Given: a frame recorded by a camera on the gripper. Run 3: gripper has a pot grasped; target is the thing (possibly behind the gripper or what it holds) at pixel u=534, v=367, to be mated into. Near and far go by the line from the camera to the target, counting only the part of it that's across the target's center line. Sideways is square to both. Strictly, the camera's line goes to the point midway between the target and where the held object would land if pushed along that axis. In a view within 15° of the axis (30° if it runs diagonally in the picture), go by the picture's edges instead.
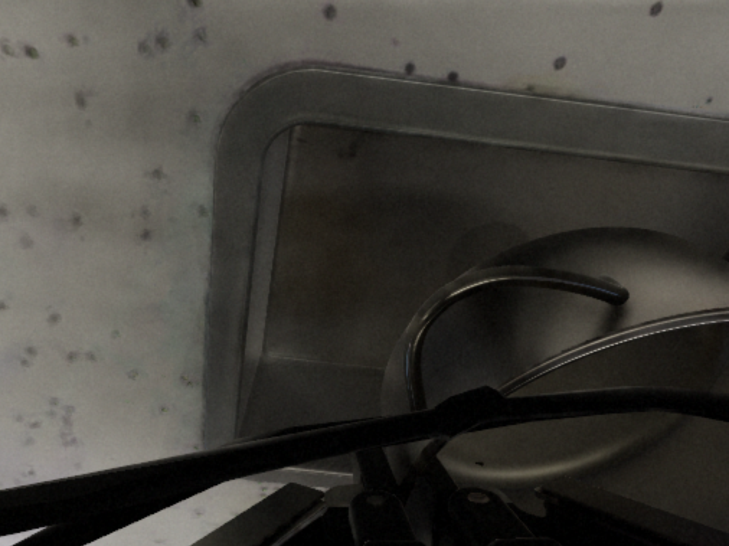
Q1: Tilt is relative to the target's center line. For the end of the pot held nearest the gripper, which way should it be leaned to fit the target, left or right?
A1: left
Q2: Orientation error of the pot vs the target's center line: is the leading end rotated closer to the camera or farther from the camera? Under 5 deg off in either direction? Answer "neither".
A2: neither
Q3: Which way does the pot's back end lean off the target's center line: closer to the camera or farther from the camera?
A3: Closer
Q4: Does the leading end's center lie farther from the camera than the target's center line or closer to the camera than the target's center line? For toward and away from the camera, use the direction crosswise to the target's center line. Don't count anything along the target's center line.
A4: Closer
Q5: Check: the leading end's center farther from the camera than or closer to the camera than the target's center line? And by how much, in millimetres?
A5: Closer, 8.6 mm
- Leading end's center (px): [540, 369]
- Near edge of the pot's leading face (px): [486, 263]
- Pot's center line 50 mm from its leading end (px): [612, 478]
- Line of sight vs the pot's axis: 46 deg
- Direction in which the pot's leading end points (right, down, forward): [0.00, -0.59, 0.81]
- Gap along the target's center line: 10.0 mm
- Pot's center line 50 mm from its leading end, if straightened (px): [601, 486]
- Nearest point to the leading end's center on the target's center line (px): [543, 385]
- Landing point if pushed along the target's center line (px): [531, 351]
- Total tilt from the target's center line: 5 deg
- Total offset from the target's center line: 8.7 mm
